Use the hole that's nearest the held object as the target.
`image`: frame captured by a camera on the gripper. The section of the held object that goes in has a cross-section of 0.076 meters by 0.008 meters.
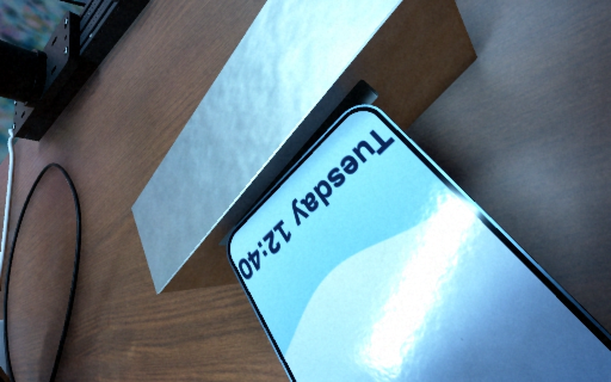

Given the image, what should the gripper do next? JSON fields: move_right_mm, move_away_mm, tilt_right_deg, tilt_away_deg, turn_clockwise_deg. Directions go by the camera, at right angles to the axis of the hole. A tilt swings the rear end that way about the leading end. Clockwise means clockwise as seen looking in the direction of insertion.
{"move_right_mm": 0.7, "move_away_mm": 1.5, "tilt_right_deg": -2, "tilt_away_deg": -3, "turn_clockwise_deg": -5}

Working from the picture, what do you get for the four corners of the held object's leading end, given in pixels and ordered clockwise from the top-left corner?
[353, 102], [362, 110], [240, 235], [225, 235]

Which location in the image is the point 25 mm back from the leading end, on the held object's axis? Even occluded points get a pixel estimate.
[329, 231]

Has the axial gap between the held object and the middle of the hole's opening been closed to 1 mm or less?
Yes

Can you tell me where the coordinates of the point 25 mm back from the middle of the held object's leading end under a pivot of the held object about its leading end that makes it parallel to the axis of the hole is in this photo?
[326, 231]

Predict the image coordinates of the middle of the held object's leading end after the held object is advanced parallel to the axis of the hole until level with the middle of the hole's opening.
[288, 175]
